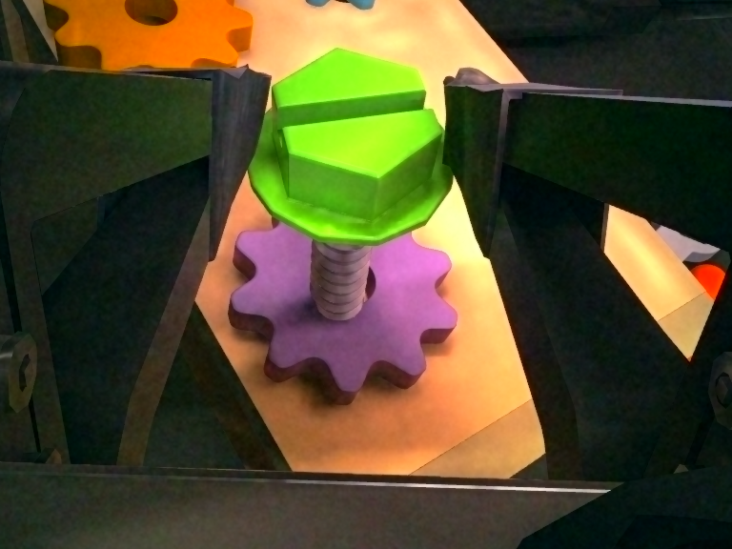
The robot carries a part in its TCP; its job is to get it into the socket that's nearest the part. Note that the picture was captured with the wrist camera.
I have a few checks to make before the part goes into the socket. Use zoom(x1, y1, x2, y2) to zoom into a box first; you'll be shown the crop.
zoom(180, 120, 440, 380)
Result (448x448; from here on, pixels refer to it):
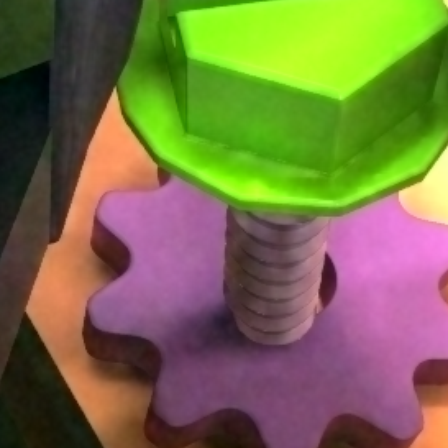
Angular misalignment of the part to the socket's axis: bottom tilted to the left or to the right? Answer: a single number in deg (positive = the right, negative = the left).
8
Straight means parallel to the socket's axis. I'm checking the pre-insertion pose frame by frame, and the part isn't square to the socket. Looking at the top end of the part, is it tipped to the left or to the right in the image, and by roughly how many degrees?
To the left, about 8°
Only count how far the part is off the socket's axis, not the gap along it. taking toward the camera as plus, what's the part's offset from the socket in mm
+7.2 mm
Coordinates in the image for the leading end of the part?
[273, 309]
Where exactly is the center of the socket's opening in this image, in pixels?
[288, 274]
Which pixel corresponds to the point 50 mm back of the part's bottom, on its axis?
[302, 51]
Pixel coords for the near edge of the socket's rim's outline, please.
[271, 314]
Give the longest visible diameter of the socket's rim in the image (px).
101 px
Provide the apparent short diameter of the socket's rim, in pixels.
85 px
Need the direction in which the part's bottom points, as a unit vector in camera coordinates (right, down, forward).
[-0.09, 0.52, 0.85]
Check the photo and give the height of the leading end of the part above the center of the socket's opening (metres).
0.0022 m
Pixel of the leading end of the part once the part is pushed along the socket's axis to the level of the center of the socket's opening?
[269, 317]
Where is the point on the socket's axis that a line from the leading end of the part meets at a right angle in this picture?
[291, 265]
